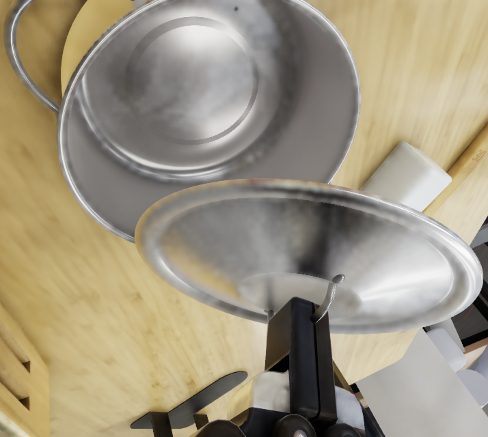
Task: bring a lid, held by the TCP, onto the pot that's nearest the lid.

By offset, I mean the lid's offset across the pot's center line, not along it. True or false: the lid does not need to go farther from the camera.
True
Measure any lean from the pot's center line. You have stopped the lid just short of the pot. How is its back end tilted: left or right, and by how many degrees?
Left, 34°
